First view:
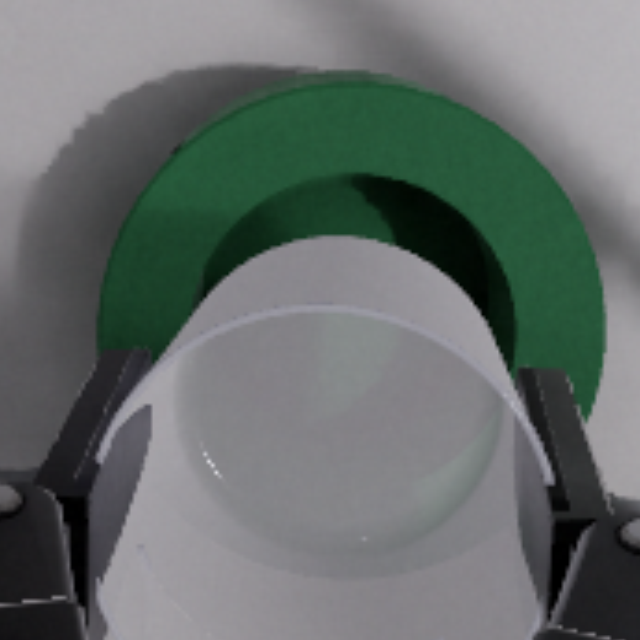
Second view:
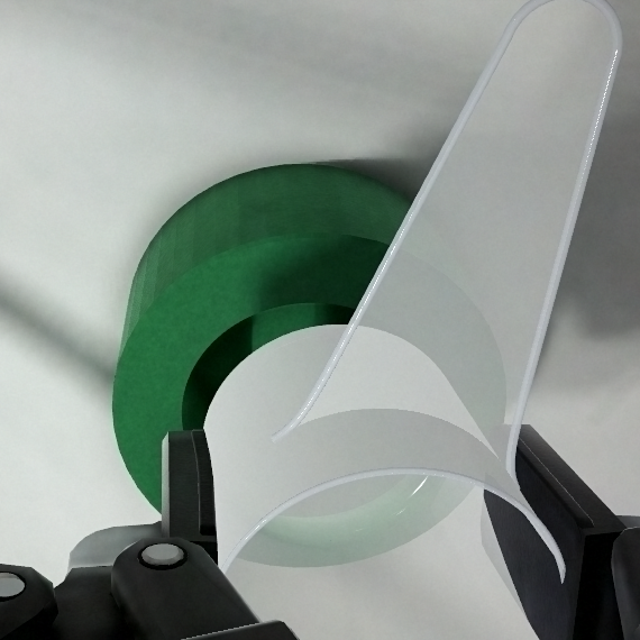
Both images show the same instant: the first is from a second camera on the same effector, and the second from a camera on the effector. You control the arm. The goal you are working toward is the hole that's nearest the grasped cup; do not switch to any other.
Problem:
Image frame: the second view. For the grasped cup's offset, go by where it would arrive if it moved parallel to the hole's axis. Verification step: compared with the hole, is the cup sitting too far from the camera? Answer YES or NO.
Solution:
NO

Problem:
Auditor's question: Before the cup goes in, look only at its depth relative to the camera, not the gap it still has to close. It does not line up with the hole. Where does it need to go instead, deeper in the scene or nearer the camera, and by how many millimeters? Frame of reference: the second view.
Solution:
Deeper in the scene, 4.3 mm

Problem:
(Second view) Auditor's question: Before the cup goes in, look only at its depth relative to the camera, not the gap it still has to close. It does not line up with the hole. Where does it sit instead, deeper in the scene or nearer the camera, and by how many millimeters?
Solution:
Nearer the camera, 4.3 mm

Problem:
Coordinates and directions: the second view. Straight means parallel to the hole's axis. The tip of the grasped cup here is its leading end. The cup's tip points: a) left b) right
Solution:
a

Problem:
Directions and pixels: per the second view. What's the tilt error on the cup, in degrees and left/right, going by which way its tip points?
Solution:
4° left

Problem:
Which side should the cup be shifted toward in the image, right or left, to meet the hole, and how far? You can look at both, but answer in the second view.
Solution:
Left, 3.2 mm

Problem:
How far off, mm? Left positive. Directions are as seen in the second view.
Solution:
-3.2 mm
